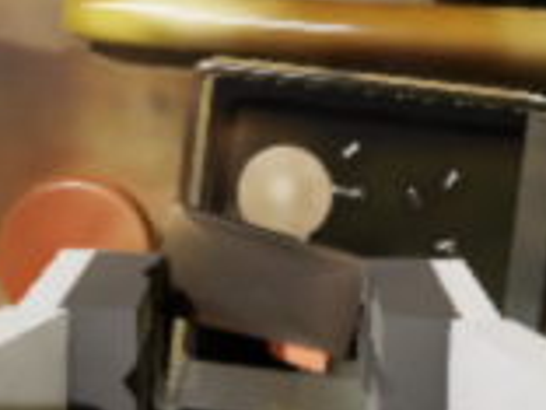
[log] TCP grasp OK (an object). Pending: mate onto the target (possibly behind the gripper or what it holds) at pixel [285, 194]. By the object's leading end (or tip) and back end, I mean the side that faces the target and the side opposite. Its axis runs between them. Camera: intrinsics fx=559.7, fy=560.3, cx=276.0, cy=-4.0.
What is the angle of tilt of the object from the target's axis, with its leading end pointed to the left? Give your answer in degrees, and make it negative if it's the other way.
0

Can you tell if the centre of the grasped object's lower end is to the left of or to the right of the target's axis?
Left

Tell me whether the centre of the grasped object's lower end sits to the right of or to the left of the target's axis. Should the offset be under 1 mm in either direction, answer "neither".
Left

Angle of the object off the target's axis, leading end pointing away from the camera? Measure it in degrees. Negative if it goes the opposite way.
-1
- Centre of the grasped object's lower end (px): x=261, y=276
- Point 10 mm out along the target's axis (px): x=285, y=214
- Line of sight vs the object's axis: 29°
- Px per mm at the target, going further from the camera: 4.7
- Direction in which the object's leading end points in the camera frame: [0.00, -0.04, 1.00]
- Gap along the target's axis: 33.4 mm
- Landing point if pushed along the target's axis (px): x=267, y=193
